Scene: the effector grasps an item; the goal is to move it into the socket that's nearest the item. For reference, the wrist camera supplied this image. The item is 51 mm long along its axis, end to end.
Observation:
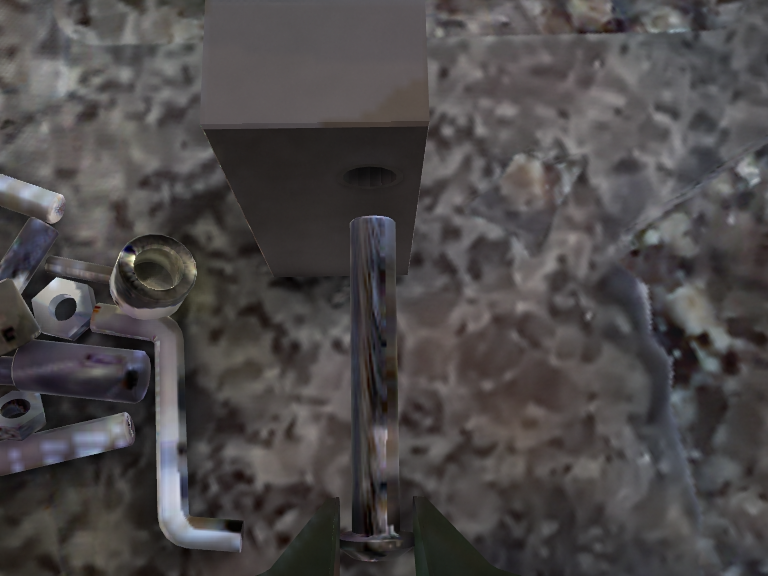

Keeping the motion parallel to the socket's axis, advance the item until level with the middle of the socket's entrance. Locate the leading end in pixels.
[372, 183]
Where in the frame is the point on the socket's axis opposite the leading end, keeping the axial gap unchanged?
[370, 215]
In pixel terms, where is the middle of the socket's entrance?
[369, 177]
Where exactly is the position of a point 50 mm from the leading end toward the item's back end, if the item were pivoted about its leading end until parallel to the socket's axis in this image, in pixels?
[378, 561]
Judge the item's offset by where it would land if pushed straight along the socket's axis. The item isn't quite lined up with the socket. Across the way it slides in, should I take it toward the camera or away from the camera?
toward
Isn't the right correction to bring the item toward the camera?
Yes
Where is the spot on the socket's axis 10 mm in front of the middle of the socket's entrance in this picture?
[370, 239]
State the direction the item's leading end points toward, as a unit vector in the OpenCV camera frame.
[-0.01, -0.99, 0.15]
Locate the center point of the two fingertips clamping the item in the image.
[375, 498]
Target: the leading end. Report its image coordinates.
[372, 220]
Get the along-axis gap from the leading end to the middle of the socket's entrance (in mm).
6.1 mm
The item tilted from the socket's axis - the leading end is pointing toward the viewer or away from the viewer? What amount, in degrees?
Toward, 6°
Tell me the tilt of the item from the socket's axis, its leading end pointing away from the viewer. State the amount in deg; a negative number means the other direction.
-6
